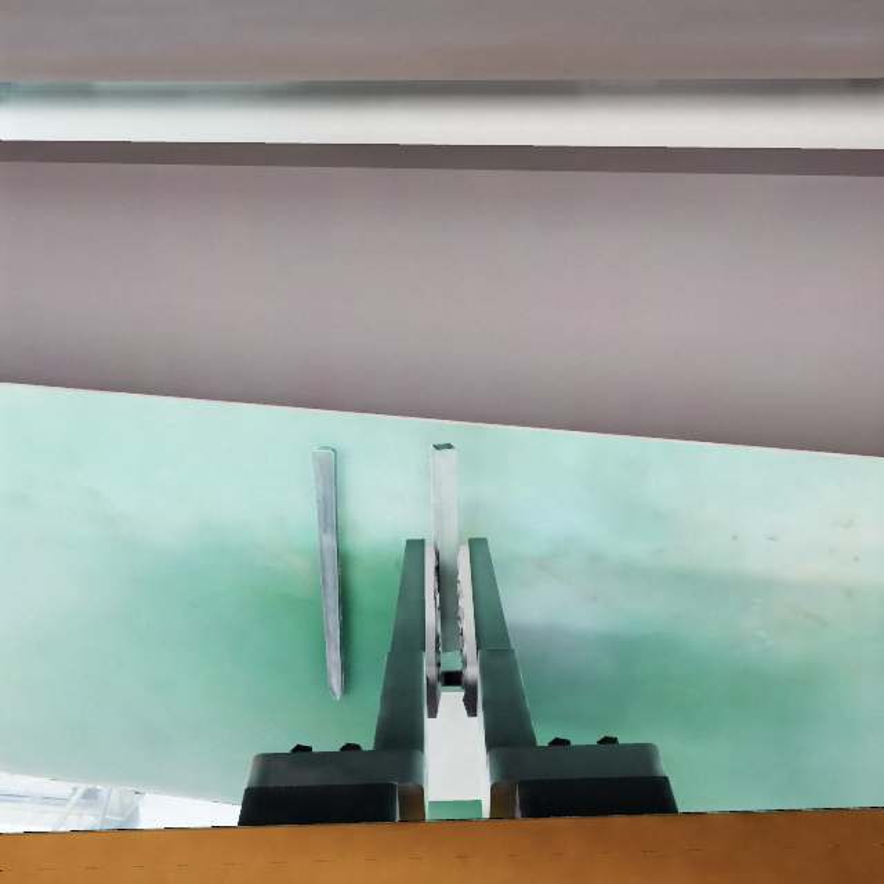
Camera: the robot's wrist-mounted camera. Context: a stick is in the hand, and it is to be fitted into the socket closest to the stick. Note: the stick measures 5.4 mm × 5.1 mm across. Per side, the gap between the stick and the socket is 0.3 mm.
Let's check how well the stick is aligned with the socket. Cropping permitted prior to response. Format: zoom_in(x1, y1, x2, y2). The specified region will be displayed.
zoom_in(350, 530, 540, 720)
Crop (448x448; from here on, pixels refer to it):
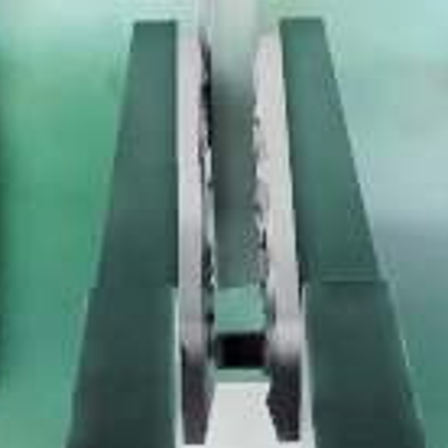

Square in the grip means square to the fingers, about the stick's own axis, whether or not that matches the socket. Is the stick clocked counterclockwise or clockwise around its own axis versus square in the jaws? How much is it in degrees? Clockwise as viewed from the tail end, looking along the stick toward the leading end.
Hard to tell from this view: somewhere between 7 degrees clockwise and 22 degrees counterclockwise. I'd look again from closer, or from another side.

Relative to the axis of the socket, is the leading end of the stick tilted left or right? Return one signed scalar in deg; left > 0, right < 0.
0

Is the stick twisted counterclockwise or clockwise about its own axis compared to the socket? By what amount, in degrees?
Hard to tell from this view: probably between 4 degrees counterclockwise and 32 degrees counterclockwise. I'd look again from closer, or from another side.

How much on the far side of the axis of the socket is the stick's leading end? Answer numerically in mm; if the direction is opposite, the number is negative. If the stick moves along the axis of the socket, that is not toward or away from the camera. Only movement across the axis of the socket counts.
0

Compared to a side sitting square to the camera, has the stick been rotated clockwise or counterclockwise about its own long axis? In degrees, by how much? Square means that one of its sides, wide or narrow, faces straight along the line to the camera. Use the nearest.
Hard to tell from this view: probably between 12 degrees counterclockwise and 41 degrees counterclockwise. I'd look again from closer, or from another side.
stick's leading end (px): [231, 275]
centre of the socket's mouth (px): [248, 350]
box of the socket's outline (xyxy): [221, 334, 276, 366]
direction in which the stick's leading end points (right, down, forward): [0.02, 0.95, 0.30]
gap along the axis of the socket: 9 mm
